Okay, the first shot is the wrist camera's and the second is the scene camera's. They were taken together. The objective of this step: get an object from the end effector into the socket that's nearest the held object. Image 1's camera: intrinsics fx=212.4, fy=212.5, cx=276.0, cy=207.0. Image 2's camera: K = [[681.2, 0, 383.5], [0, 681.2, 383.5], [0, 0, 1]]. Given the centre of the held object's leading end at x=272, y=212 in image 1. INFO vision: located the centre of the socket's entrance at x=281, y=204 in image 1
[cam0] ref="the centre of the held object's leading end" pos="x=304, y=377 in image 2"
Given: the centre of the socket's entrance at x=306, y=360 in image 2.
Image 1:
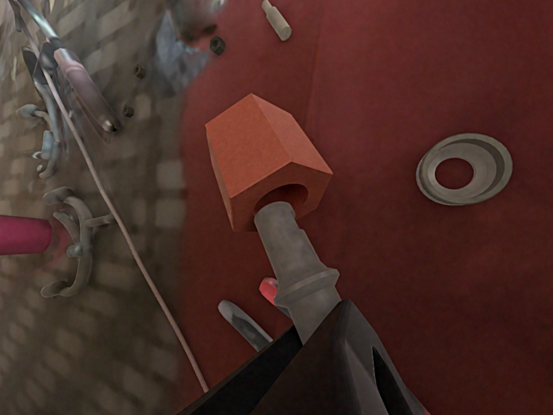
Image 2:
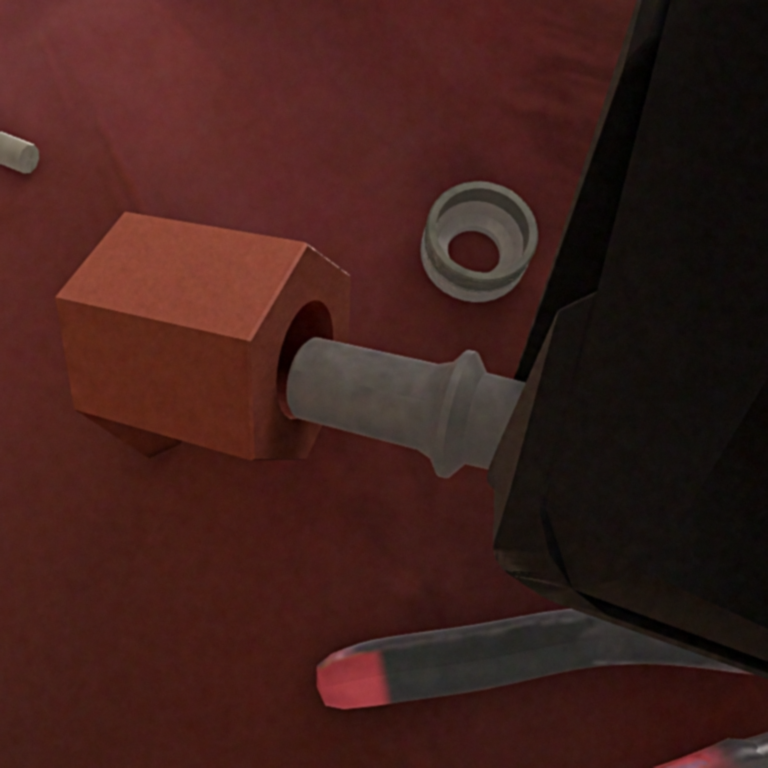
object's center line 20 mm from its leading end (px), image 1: x=292, y=256
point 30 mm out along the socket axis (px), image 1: x=314, y=271
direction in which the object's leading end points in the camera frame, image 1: [-0.38, -0.79, 0.49]
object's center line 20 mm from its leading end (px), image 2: x=398, y=399
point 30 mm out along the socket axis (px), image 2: x=447, y=392
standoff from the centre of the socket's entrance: 1.9 mm
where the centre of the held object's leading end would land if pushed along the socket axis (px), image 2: x=295, y=375
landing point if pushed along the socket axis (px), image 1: x=270, y=208

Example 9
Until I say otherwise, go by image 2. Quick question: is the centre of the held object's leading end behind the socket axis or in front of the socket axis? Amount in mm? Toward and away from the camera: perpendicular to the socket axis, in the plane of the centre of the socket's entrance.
3.7 mm in front

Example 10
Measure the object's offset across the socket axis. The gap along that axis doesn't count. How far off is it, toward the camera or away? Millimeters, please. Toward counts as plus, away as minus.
+3.7 mm
